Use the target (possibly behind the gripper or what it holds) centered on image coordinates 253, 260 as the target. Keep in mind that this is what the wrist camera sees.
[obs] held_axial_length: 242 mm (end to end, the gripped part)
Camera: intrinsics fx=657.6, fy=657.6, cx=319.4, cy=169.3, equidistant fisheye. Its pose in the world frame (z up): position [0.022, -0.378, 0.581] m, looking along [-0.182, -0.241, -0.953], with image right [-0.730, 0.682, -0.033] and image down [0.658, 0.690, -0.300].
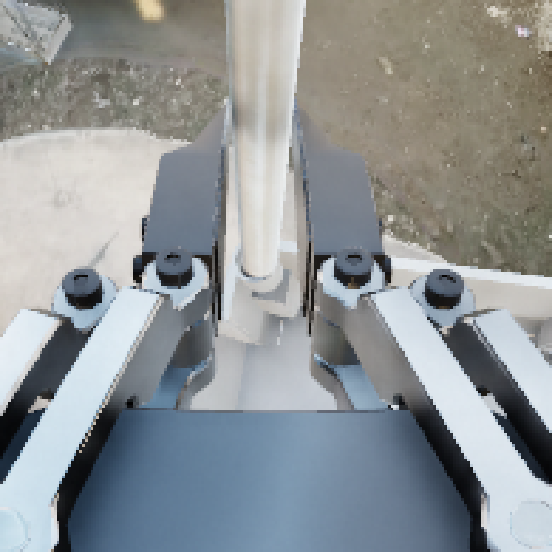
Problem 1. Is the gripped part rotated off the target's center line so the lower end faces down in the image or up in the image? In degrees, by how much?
Down, 7.7°
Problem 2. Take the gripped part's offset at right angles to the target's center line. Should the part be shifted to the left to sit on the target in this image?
Yes
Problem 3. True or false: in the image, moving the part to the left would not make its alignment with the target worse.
True
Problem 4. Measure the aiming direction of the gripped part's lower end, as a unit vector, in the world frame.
[0.18, 0.01, -0.98]
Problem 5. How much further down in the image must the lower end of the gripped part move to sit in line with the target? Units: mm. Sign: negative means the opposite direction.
0
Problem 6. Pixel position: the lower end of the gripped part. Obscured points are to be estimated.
(259, 259)
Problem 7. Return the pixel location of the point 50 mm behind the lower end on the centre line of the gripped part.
(259, 213)
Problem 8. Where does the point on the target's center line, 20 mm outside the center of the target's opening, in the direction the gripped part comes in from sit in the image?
(246, 251)
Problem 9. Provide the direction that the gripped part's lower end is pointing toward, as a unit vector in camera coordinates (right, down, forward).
[-0.09, 0.42, 0.90]
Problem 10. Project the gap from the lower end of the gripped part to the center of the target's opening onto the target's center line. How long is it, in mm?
Can't tell exactly from nearly end-on: probably 0 to 16 mm. A side view would help.
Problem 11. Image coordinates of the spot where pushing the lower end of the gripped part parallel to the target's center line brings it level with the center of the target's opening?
(260, 261)
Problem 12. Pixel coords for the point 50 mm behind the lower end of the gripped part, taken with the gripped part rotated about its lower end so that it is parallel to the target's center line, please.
(239, 233)
